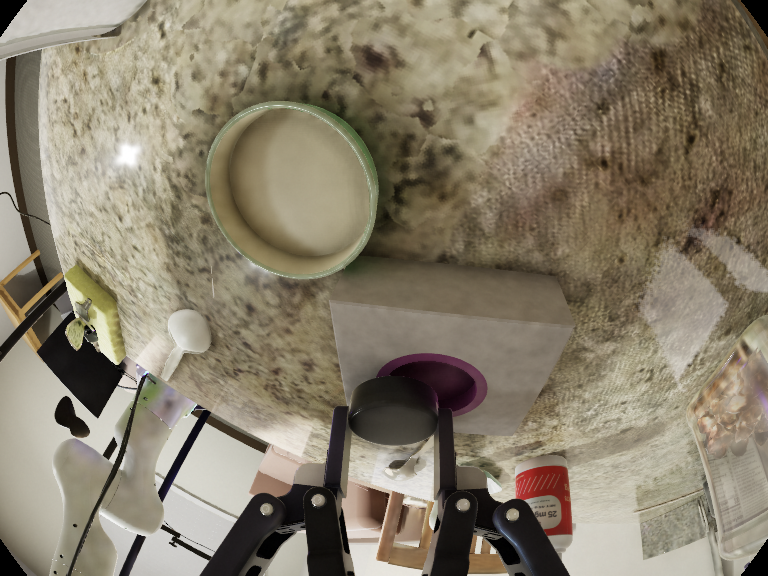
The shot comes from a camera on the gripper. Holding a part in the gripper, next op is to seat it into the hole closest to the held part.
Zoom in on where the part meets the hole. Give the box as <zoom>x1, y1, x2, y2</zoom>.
<zoom>270, 220, 570, 520</zoom>
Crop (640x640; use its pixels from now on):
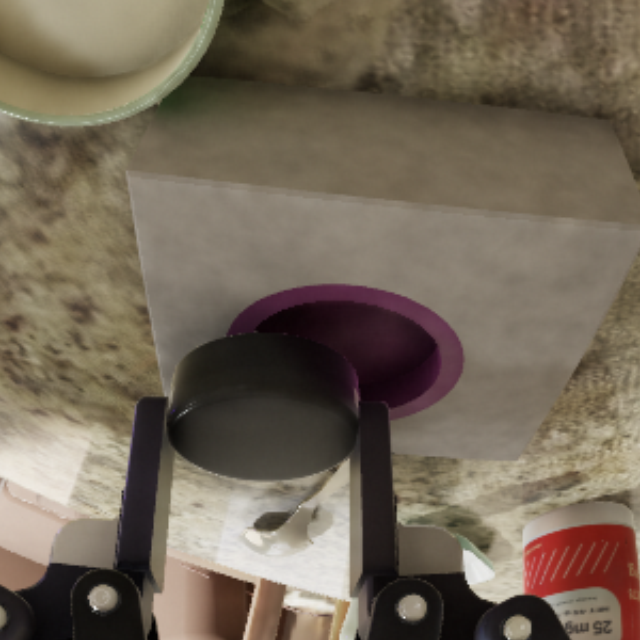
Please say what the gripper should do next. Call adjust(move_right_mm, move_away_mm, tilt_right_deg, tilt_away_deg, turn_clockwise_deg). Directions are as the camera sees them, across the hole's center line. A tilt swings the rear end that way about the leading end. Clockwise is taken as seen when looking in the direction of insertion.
adjust(15.7, -6.5, -8, 1, 0)
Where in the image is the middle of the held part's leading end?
[265, 386]
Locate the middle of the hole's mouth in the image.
[343, 363]
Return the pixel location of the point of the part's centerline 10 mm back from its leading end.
[264, 426]
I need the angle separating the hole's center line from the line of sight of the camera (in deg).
55°
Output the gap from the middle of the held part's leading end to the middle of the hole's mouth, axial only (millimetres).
4.5 mm
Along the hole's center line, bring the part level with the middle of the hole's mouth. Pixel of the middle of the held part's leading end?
[268, 369]
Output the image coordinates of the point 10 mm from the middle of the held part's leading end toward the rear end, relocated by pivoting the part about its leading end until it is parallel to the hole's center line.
[257, 425]
